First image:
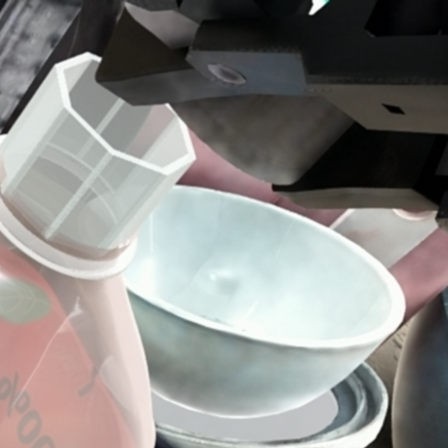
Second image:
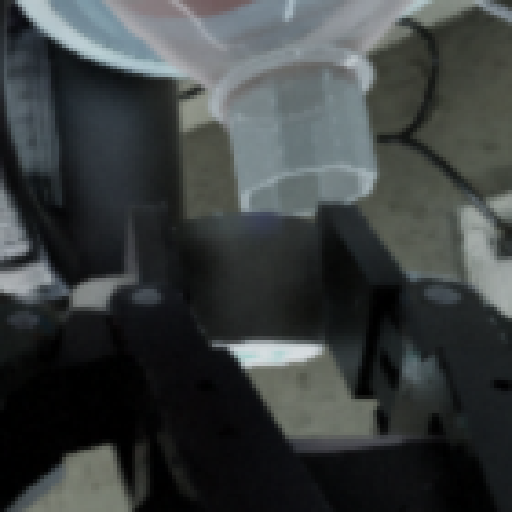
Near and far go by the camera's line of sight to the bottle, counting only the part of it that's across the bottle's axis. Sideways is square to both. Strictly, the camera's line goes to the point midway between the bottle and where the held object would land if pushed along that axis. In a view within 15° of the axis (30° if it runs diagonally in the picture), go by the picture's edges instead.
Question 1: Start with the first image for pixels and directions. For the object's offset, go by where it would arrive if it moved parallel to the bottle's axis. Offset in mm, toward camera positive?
-8.1 mm

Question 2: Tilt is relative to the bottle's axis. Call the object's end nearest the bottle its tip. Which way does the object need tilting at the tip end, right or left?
Right

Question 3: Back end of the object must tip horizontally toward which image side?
Left

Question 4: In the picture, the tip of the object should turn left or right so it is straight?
right

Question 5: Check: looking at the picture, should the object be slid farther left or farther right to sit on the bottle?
Farther left

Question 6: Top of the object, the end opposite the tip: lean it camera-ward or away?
Camera-ward

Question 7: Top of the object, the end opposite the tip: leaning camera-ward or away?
Away
